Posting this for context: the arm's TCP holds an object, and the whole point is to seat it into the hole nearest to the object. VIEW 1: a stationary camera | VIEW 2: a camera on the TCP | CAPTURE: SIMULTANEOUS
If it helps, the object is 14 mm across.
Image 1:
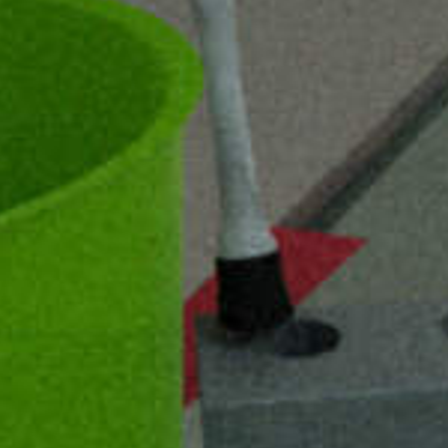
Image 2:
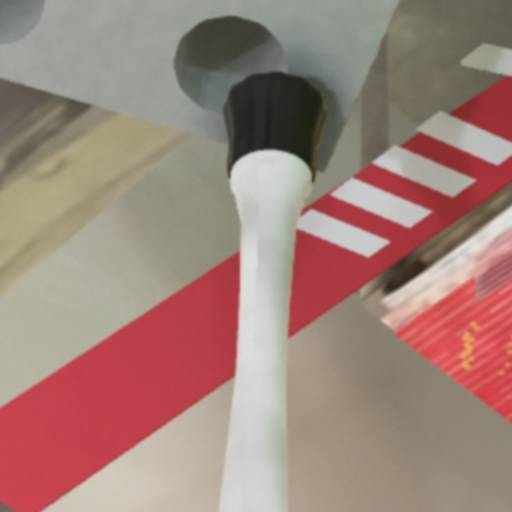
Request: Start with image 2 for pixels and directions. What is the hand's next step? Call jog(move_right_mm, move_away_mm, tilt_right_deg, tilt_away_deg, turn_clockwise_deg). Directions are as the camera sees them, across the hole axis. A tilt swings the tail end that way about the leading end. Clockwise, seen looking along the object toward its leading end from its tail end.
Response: jog(-6.6, -3.4, -1, -14, 0)
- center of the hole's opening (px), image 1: (298, 338)
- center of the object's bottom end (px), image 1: (256, 321)
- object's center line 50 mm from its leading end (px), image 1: (216, 41)
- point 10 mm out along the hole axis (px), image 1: (295, 288)
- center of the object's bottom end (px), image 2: (275, 105)
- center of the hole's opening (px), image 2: (230, 67)
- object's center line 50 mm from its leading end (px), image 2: (258, 420)
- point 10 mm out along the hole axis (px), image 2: (225, 107)
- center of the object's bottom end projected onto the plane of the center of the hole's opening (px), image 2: (275, 93)
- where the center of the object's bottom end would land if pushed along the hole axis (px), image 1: (257, 336)
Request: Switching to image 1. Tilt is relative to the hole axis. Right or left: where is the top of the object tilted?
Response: left
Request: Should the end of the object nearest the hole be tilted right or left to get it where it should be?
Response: left
